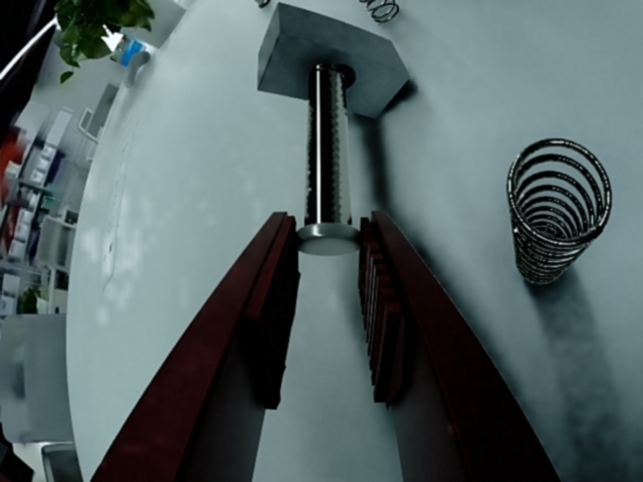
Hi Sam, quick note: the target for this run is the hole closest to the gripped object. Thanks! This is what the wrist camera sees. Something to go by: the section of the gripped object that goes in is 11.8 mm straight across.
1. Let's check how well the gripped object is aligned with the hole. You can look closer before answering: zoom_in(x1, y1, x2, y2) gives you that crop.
zoom_in(230, 0, 410, 180)
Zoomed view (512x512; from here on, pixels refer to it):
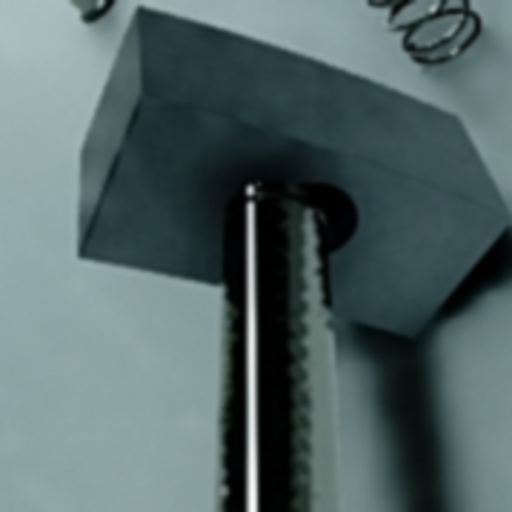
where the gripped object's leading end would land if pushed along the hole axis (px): [272, 204]
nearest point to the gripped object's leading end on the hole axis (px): [311, 234]
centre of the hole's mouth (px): [308, 222]

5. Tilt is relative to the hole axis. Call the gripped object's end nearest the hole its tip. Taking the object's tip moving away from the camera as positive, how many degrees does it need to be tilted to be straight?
2°

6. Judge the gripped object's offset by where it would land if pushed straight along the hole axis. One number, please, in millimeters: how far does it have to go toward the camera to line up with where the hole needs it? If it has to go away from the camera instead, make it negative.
-4.0 mm
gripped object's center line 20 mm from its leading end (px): [276, 340]
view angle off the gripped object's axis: 41°

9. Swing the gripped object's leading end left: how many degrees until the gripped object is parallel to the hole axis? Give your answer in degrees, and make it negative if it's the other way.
8
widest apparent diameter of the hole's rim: 101 px
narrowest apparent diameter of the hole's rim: 75 px
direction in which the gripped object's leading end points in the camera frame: [0.00, -0.95, 0.30]
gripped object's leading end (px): [274, 216]
